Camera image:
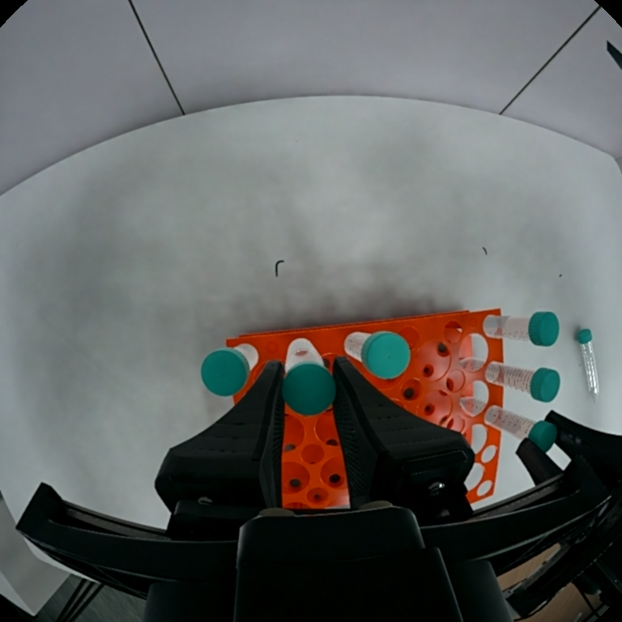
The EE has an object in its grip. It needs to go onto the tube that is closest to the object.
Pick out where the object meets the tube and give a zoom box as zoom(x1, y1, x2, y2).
zoom(240, 320, 370, 450)
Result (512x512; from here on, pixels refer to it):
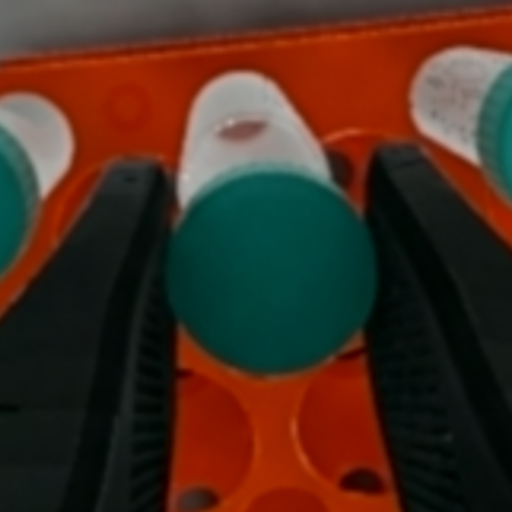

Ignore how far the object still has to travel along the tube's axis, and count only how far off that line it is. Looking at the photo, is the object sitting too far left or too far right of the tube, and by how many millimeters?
Too far right, 1 mm

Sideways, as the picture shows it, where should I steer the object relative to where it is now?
Further left

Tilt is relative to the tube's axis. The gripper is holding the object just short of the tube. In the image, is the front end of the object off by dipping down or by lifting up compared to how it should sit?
down

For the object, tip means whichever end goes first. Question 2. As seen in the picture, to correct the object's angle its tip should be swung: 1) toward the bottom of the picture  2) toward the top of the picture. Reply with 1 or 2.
2

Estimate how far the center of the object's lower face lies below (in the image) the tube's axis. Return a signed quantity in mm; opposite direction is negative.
7

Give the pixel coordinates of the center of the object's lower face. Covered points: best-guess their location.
(269, 259)

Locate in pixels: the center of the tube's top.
(254, 185)

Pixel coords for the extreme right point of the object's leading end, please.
(369, 258)

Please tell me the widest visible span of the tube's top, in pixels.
153 px

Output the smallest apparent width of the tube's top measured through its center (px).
148 px

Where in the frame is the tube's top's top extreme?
(254, 109)

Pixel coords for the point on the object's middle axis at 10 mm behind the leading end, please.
(272, 275)

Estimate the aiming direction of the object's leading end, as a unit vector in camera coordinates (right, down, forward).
[-0.04, 0.10, 0.99]

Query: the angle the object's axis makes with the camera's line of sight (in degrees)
9 degrees

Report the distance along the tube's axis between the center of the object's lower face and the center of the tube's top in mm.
Can't tell exactly when looking along the axis: about 0 to 7 mm. A look from the side would help.

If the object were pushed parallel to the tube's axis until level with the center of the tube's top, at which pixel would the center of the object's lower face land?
(267, 250)

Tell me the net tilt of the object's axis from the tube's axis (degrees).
4 degrees
